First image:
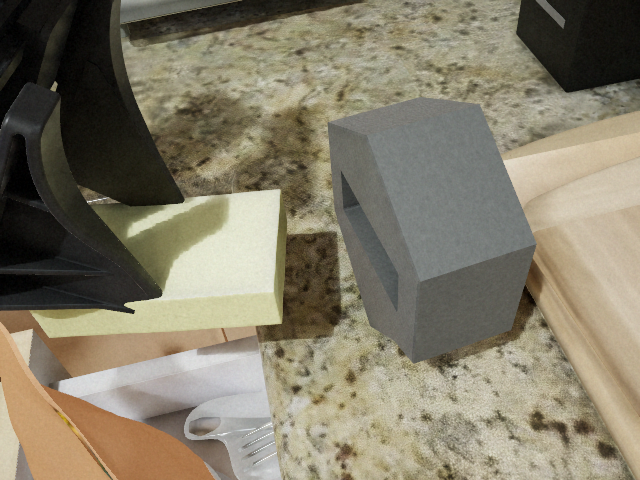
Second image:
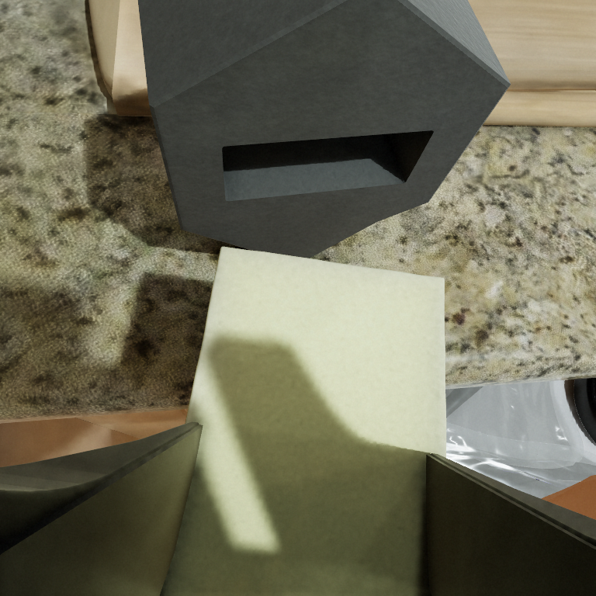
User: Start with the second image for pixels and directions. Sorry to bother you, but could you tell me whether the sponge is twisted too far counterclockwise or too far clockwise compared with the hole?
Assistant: Counterclockwise
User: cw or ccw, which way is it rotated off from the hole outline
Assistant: ccw
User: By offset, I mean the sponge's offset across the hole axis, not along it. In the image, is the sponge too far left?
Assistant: Yes
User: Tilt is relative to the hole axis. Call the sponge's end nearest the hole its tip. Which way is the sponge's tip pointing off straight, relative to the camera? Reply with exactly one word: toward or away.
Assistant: away
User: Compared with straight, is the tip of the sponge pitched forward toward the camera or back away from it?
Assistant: The tip is pitched back away from the camera.
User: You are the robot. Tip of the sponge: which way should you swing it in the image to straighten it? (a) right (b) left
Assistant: b
